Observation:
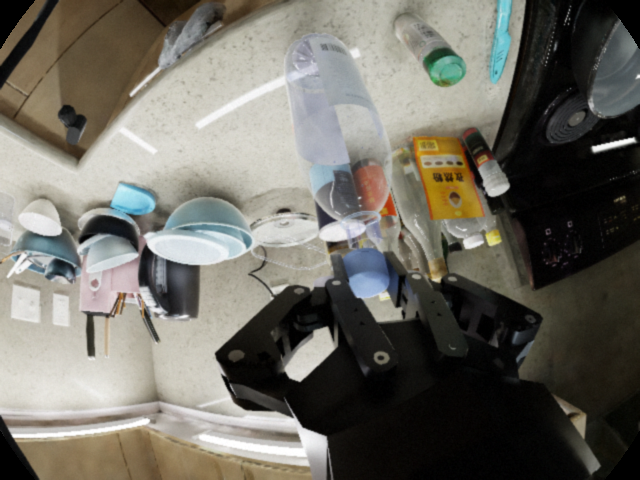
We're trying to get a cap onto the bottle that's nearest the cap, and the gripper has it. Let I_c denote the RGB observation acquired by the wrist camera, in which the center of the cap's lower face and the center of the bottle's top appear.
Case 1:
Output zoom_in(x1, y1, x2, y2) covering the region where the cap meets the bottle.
zoom_in(300, 210, 400, 310)
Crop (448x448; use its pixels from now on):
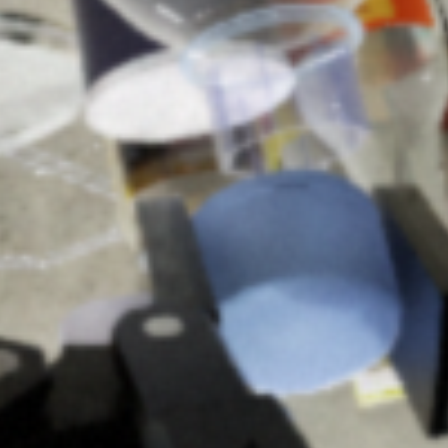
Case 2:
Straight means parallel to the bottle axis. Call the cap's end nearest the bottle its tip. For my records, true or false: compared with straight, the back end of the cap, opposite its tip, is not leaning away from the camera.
True
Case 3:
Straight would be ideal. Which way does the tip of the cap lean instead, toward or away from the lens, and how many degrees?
Away from the lens, 26°
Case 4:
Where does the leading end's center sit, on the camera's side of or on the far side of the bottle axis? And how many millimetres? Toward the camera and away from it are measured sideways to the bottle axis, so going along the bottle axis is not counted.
Can't tell exactly from this view: somewhere between 9.0 mm to the camera's side and 1.0 mm to the far side. A closer look or another angle would help.
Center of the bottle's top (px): [294, 151]
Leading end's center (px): [281, 239]
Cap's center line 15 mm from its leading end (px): [296, 319]
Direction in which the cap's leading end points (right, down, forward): [-0.04, -0.69, 0.72]
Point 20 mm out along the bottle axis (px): [321, 273]
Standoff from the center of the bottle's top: 14.9 mm
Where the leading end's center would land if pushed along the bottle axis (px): [261, 145]
